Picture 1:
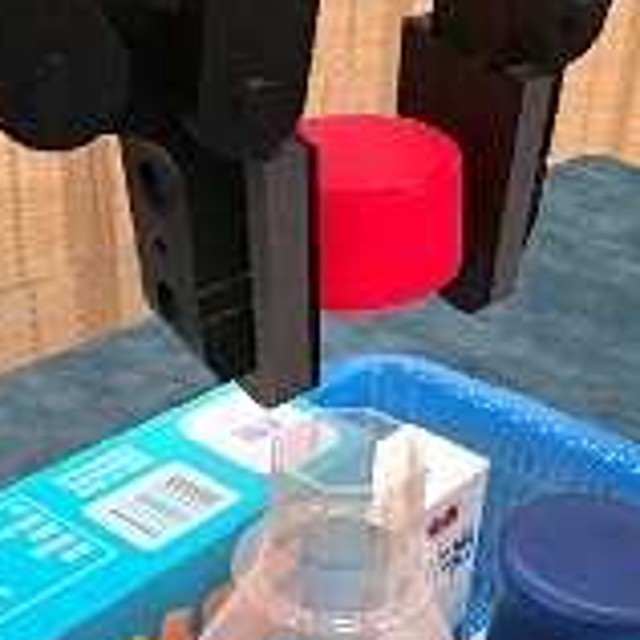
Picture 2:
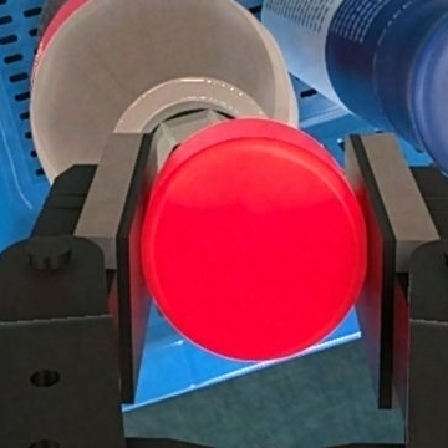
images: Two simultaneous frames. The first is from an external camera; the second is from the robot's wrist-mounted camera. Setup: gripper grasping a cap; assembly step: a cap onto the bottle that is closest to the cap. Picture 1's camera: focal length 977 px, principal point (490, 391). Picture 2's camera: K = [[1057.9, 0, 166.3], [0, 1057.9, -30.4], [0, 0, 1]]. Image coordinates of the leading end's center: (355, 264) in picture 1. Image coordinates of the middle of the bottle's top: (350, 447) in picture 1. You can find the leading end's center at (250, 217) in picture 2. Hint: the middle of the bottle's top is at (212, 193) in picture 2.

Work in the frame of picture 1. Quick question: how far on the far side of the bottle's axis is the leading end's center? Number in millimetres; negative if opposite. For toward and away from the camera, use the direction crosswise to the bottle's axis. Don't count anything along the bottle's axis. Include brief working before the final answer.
Picture 1: leading end at (355, 264), bottle at (350, 447)
Picture 2: leading end at (250, 217), bottle at (212, 193)
Let g be the gap along the axis, d the offset away from picture 1's camera, and s the offset to the right in picture 1
s ≈ -1.6 mm
In picture 1 it looks 25.0 mm out along the axis: 0.84 g + 0.54 d = 25.0
In picture 2 it looks 2.9 mm across the axis (right is positive): 0.93 d + 0.36 s = 2.9
Solving: g = 27.4 mm, d = 3.7 mm
Answer: +3.7
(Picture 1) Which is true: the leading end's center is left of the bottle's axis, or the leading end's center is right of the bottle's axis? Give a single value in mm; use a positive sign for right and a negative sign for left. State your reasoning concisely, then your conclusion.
Leading end at (355, 264), bottle at (350, 447)
Gap along the axis ≈ 27.2 mm
Pushed straight on, it lands at (340, 432)
Its miss has a component of 11.1 px left
Scale that way ≈ 6.74 px/mm
Offset = 11.1 / 6.74 = 1.6 mm
Answer: -1.6
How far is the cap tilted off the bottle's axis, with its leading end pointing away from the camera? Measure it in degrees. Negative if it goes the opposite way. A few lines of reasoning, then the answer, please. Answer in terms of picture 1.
Leading end at (355, 264)
10 mm back along its center line: (350, 196)
If it were straight, that would be at (361, 194)
The difference has a component of 2.1 px closer to the camera
At about 2.41 px/mm, that's 2.1 / 2.41 = 0.9 mm
Its tail end leans asin(0.9 / 10) = 5° that way, so its leading end points farther from the camera
Answer: +5
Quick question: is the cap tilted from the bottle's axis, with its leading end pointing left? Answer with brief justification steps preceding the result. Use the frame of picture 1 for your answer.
Leading end at (355, 264)
10 mm back along its center line: (350, 196)
If it were straight, that would be at (361, 194)
The difference has a component of 10.6 px left
At about 7.62 px/mm, that's 10.6 / 7.62 = 1.4 mm
Its tail end leans asin(1.4 / 10) = 8° that way, so its leading end points right
Answer: No
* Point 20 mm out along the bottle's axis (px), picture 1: (362, 324)
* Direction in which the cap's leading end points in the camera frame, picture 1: [-0.02, 0.83, 0.56]
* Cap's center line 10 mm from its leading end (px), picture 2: (252, 238)
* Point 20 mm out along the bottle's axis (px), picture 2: (233, 229)
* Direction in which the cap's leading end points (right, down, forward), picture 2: [0.04, -0.04, 1.00]
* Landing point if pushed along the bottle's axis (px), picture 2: (218, 170)
